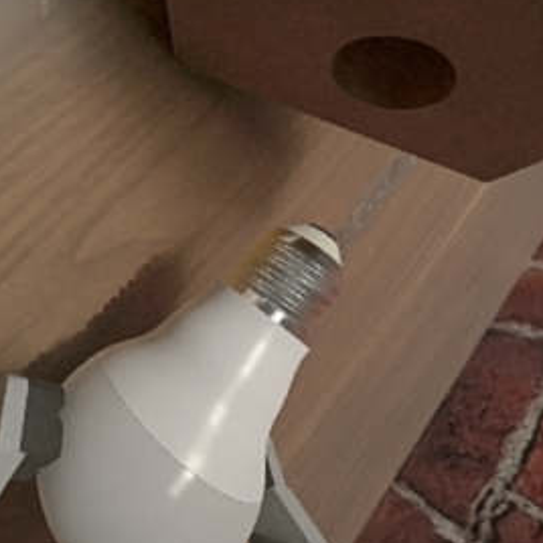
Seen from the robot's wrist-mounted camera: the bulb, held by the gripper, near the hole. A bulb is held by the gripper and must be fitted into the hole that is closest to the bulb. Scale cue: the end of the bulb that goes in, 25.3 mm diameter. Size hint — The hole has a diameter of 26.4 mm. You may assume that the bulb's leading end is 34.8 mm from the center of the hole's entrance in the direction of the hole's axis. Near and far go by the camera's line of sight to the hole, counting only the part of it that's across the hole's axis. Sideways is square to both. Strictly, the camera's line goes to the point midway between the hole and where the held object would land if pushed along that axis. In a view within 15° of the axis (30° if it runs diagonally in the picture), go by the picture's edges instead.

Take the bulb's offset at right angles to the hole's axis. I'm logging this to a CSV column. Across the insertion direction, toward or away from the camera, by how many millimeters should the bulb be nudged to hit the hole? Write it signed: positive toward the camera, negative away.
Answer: 18.8

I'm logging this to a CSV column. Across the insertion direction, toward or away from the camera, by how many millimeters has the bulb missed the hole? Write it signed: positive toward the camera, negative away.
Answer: -18.8

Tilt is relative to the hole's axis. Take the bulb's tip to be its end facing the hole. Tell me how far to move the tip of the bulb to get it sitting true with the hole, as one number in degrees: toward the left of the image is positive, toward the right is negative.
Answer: 11°

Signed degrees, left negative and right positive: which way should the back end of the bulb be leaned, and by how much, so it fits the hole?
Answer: +11°
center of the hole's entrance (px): (388, 76)
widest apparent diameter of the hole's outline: 128 px
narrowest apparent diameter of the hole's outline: 73 px
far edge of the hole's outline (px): (374, 105)
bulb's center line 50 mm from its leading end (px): (209, 376)
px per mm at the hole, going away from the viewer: 2.8
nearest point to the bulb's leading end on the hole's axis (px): (323, 208)
